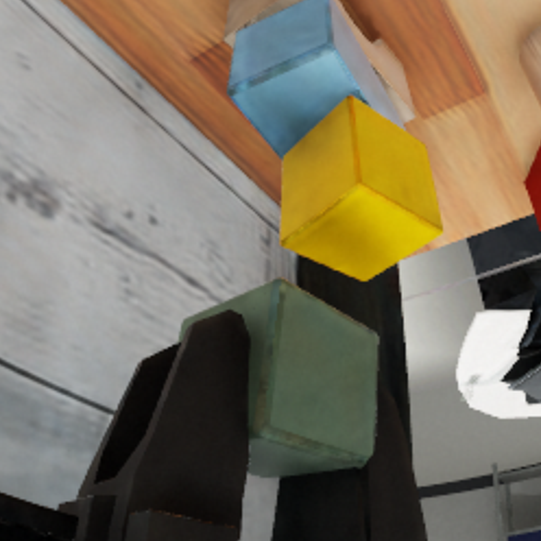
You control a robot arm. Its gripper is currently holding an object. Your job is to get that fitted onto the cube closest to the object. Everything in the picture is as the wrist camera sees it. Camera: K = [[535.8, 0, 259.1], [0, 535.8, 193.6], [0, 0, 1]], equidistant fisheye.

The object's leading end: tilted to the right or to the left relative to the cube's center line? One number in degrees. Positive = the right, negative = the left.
+4
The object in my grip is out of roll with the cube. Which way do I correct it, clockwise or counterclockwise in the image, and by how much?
Counterclockwise, by 8°.
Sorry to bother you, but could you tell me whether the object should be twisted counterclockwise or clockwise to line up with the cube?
Counterclockwise
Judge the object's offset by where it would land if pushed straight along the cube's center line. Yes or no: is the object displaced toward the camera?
Yes
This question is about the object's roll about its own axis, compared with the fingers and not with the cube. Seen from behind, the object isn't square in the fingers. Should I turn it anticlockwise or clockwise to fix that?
anticlockwise
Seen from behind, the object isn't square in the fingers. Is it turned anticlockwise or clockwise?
clockwise
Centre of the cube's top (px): (362, 241)
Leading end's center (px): (279, 325)
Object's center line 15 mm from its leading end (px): (271, 393)
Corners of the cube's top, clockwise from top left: (277, 247), (358, 183), (447, 233), (364, 285)
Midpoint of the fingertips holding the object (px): (272, 367)
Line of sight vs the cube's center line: 55°
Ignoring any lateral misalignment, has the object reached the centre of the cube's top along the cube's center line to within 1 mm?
No
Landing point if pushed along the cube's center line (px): (281, 237)
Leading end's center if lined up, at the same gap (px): (368, 327)
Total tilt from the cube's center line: 4°
